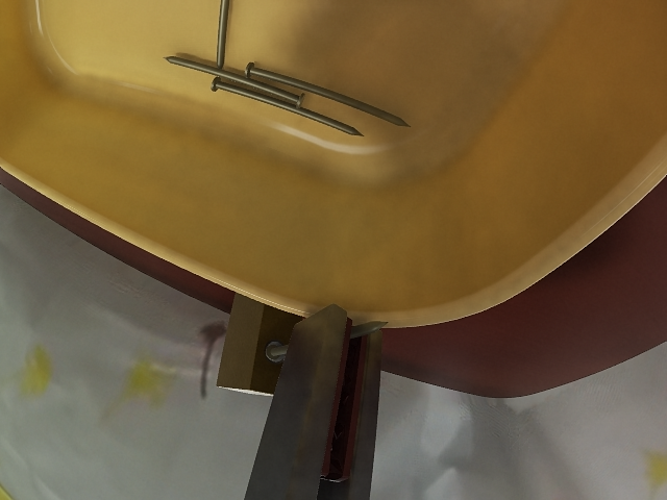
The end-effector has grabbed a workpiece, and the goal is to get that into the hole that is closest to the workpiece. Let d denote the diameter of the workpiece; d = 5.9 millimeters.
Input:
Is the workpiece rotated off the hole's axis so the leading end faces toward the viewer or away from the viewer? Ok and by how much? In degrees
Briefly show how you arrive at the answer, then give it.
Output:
If it were straight, the workpiece would be seen about 27° from end-on
It's seen about 26° from end-on
Its rear end leans 27 - 26 = 1° toward the viewer, so its leading end points away from the viewer
=> 1° away

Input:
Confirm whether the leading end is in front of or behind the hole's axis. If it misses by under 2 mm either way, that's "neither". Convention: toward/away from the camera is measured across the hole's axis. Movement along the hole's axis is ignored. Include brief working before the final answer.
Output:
Leading end at [272, 352], hole at [275, 351]
Gap along the axis ≈ 16.2 mm
Pushed straight in, it lands at [256, 355]
Its miss has a component of 19.8 px toward the viewer
Scale that way ≈ 2.05 px/mm
Offset = 19.8 / 2.05 = 9.7 mm
=> In front

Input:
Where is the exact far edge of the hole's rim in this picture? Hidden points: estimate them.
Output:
[284, 350]

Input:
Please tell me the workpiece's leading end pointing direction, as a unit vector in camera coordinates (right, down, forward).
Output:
[-0.60, 0.38, 0.71]

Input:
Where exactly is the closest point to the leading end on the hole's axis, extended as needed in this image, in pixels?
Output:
[293, 348]

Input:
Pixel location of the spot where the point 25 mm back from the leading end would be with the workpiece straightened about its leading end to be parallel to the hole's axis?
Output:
[307, 345]
